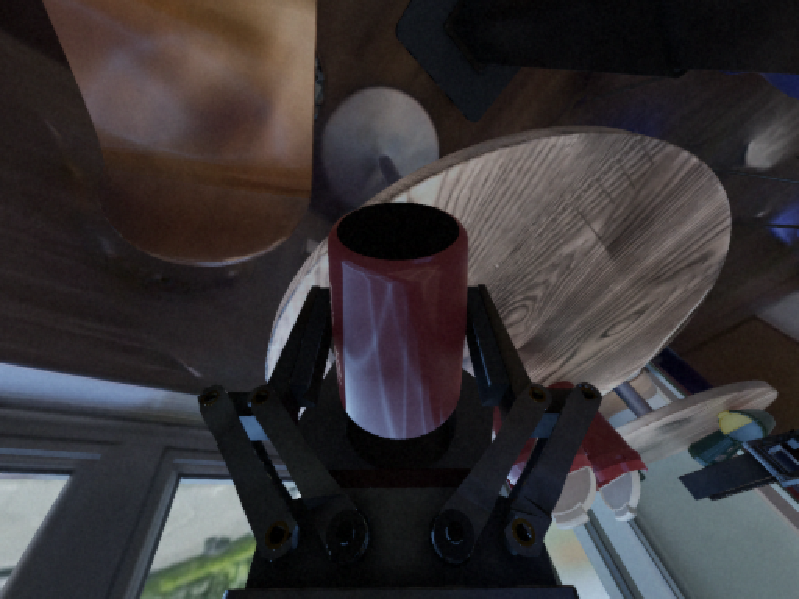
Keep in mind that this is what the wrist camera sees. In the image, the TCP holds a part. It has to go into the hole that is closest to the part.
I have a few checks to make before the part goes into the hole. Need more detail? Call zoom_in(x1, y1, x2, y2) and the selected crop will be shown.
zoom_in(180, 139, 640, 599)
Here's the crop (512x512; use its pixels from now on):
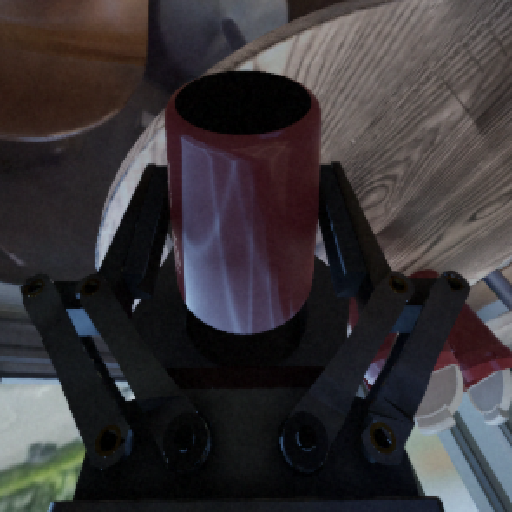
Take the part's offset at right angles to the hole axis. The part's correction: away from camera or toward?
Toward the camera.
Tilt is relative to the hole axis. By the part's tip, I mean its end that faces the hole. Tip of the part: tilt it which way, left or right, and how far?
3° to the left
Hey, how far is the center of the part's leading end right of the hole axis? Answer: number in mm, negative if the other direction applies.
-2.7
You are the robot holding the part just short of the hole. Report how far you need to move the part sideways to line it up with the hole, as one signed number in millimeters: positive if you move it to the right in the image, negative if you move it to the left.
+2.7 mm
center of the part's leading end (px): (244, 264)
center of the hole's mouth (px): (245, 302)
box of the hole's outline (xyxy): [182, 251, 307, 371]
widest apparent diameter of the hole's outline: 126 px
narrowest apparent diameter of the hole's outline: 120 px
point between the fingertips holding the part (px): (243, 163)
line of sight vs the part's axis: 33 degrees
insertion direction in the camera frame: [-0.05, 0.75, 0.65]
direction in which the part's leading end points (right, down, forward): [0.01, 0.75, 0.66]
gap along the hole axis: 38.1 mm
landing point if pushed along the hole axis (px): (242, 296)
